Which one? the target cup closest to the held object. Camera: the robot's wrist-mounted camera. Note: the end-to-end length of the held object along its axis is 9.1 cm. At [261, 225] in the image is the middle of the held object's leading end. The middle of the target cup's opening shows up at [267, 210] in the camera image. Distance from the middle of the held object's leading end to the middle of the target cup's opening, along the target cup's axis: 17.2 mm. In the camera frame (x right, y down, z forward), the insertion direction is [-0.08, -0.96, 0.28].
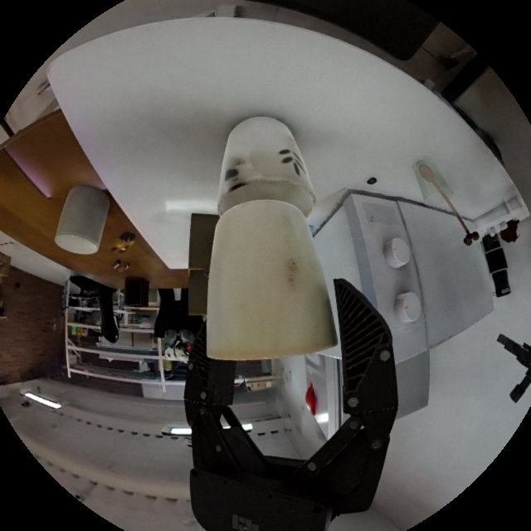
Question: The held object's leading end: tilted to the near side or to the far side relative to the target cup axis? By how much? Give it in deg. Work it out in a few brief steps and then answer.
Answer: If it were straight, the held object would be seen about 63° from end-on
It's seen about 59° from end-on
Its rear end leans 63 - 59 = 4° to the near side, so its leading end points to the far side
So: far side, 4°
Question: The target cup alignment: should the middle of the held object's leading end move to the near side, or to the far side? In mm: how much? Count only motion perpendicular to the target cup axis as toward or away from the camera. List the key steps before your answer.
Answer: Leading end at [261, 225], target cup at [267, 210]
Gap along the axis ≈ 17.2 mm
Pushed straight in, it lands at [259, 206]
Its miss has a component of 5.3 px to the near side
Scale that way ≈ 0.65 px/mm
Offset = 5.3 / 0.65 = 8.2 mm
So: far side, 8.2 mm
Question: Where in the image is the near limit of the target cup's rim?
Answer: [265, 181]
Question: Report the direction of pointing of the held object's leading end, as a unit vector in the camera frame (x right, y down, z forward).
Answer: [-0.09, -0.93, 0.35]
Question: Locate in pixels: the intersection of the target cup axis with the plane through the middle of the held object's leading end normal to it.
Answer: [269, 229]
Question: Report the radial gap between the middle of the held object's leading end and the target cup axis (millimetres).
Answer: 10.0 mm
